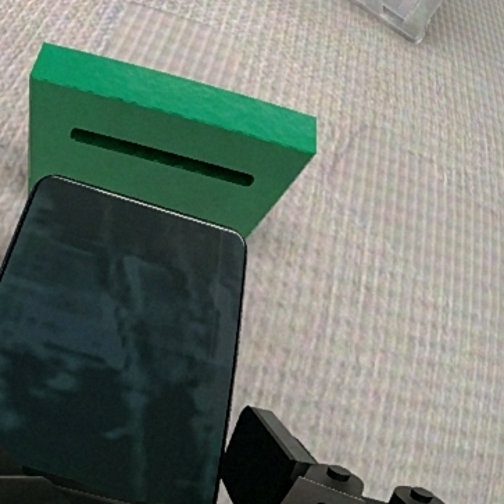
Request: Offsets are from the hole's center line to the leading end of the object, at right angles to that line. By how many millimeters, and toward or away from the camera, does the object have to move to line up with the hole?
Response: 18.1 mm away from the camera.

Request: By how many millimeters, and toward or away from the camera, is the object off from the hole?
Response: 18.1 mm toward the camera.

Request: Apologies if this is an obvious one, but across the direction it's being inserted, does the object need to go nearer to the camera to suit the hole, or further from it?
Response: further

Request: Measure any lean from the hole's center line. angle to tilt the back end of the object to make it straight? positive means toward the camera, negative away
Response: -9.2°

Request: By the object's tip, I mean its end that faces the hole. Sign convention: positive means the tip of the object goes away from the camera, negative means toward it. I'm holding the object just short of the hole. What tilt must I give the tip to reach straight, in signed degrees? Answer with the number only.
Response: -9.2

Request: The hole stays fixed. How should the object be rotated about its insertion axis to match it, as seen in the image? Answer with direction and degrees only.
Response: counterclockwise 2.1 degrees

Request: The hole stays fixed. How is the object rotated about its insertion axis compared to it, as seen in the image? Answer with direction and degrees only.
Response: clockwise 2.1 degrees

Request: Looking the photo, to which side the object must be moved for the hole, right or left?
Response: Right

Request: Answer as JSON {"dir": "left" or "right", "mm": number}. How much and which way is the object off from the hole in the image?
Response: {"dir": "left", "mm": 2.7}

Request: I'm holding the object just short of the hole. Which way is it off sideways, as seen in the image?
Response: Left.
